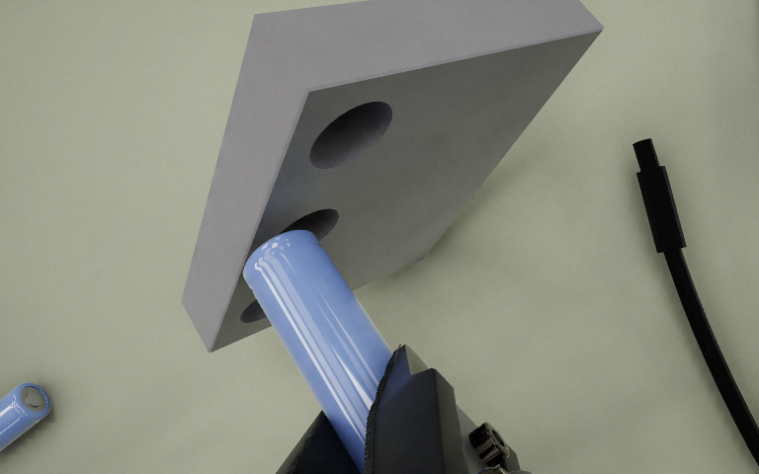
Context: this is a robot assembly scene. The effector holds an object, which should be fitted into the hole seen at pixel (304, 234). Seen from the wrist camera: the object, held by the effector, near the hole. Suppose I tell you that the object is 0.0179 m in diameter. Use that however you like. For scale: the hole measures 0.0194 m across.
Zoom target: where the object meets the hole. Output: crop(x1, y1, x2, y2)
crop(120, 170, 410, 460)
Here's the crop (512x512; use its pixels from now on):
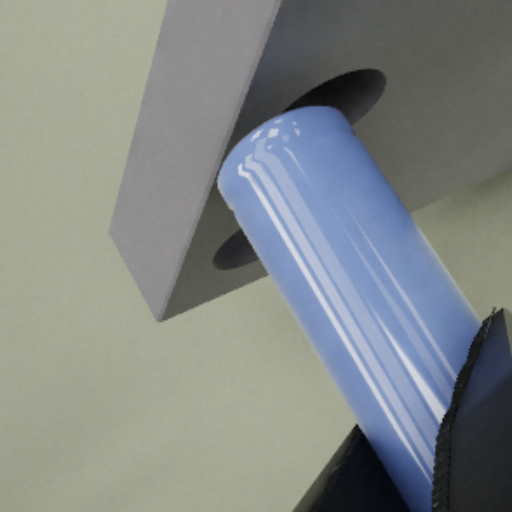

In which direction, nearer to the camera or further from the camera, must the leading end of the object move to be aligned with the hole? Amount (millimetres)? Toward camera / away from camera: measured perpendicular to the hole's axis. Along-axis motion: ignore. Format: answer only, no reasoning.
12.9 mm further

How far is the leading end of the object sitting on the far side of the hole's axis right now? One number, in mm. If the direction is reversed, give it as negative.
-12.9

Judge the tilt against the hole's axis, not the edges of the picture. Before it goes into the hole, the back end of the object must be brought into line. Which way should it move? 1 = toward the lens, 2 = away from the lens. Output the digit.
2

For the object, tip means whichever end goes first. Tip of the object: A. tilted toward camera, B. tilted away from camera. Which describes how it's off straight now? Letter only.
B

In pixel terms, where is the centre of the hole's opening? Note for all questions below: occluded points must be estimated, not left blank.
(325, 113)

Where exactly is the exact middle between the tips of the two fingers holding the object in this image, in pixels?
(448, 375)

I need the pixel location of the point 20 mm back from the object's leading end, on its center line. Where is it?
(360, 276)

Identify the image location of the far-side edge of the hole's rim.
(337, 135)

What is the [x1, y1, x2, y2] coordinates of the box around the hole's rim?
[263, 68, 386, 156]

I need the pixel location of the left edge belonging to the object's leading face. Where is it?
(217, 186)

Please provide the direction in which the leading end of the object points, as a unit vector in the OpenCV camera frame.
[-0.54, -0.76, 0.37]

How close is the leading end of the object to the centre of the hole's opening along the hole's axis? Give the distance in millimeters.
5.8 mm

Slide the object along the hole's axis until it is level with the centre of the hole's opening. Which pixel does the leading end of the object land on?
(256, 111)
